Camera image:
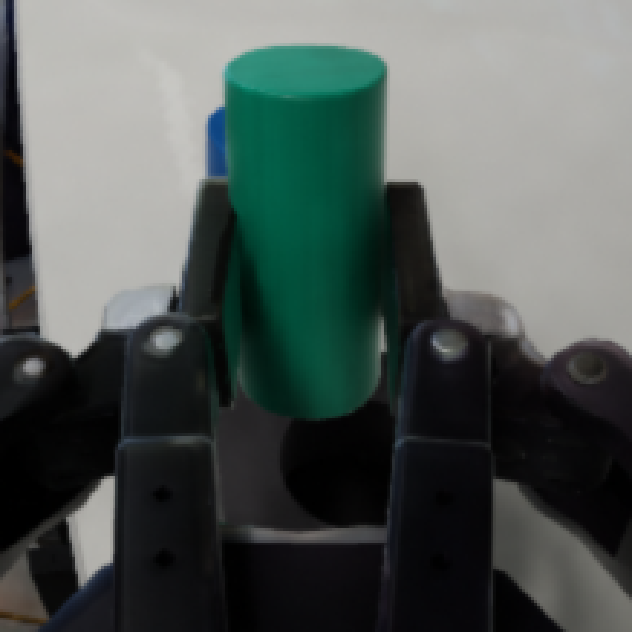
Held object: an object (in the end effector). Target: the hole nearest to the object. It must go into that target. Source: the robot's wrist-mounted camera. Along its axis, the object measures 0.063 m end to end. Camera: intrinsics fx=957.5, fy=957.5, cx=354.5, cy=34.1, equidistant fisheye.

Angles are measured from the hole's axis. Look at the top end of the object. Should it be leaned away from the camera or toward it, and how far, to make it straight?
Toward the camera, 18 degrees
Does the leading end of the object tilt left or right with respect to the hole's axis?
right
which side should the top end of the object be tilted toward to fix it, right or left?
right
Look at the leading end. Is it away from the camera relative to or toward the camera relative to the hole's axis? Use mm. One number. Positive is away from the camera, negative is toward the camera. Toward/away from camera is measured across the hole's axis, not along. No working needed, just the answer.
4.0
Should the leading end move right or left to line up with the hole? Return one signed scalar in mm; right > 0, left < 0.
12.6
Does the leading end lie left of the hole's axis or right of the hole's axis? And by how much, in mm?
12.6 mm left
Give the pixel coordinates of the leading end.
(310, 376)
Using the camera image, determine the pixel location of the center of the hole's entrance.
(359, 461)
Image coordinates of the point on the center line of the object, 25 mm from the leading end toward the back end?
(308, 266)
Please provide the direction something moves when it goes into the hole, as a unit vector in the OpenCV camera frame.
[-0.11, 0.81, 0.57]
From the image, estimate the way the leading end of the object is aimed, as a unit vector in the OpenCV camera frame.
[-0.01, 0.96, 0.28]
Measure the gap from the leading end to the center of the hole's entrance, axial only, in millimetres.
22.0
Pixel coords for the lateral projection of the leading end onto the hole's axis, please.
(372, 405)
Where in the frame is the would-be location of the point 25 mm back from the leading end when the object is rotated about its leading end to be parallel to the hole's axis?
(321, 296)
